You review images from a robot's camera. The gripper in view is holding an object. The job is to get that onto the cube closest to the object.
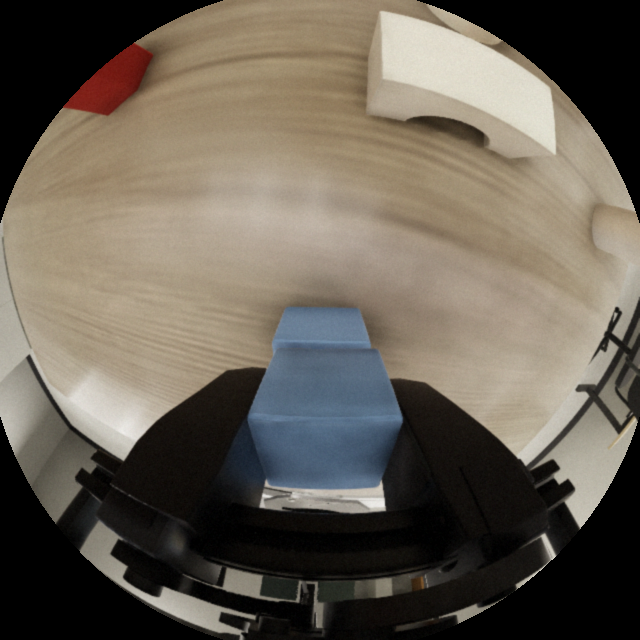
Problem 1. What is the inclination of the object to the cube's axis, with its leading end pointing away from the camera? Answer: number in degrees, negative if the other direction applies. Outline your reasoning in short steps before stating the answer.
If it were straight, the object would be seen about 44° from end-on
It's seen about 39° from end-on
Its tail end leans 44 - 39 = 5° toward the camera, so its leading end points away from the camera
=> 5
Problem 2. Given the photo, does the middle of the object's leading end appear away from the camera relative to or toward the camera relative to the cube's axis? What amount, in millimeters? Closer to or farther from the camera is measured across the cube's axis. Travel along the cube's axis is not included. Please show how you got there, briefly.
Leading end at [326, 388], cube at [320, 380]
Gap along the axis ≈ 3.5 mm
Pushed straight on, it lands at [326, 380]
Its miss has a component of 0.8 px toward the camera
Scale that way ≈ 2.29 px/mm
Offset = 0.8 / 2.29 = 0.3 mm
=> Toward, 0.3 mm
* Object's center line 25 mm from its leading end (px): [325, 455]
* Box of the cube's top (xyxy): [269, 341, 372, 410]
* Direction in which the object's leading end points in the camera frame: [0.03, -0.38, 0.93]
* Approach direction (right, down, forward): [0.04, -0.46, 0.89]
